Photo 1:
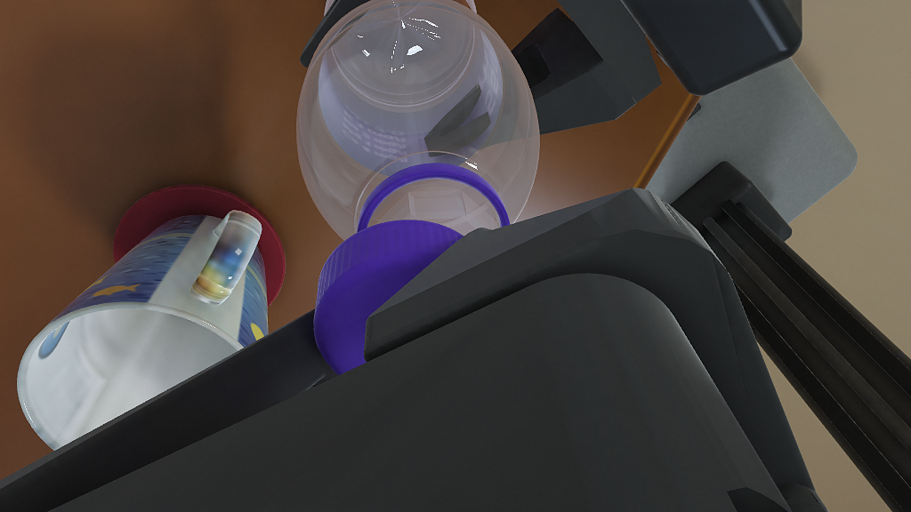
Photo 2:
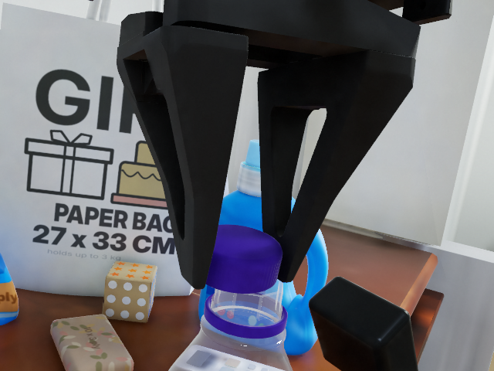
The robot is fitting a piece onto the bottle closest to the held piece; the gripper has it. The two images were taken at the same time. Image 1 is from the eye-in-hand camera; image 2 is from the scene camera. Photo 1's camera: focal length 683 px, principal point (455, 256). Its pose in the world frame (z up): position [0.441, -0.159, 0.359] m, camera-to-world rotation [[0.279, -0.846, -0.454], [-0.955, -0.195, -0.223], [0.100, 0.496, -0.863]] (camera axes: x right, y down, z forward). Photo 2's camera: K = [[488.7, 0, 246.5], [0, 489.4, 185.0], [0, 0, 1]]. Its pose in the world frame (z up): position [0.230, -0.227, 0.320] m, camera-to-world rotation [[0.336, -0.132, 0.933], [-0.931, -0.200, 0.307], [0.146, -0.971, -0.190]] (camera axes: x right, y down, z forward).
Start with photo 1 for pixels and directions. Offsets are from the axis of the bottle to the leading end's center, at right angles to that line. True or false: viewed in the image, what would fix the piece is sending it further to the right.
True
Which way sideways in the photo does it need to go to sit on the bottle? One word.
right
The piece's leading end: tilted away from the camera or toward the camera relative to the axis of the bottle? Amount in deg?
toward, 7°
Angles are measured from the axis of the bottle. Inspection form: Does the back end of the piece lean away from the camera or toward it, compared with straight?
The back end leans 7° away from the camera.
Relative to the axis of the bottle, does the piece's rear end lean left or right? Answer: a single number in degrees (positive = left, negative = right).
-1
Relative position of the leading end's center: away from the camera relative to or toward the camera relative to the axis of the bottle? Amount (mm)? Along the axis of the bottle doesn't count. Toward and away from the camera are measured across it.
away, 1 mm
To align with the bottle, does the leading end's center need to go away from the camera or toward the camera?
toward
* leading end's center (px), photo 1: (405, 290)
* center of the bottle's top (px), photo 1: (438, 269)
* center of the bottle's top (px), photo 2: (250, 281)
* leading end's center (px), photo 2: (234, 271)
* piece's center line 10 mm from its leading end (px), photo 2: (238, 244)
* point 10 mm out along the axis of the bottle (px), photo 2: (254, 253)
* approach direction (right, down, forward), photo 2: [-0.15, 0.97, 0.19]
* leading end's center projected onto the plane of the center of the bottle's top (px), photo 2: (232, 280)
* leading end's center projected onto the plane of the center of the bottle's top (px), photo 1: (404, 280)
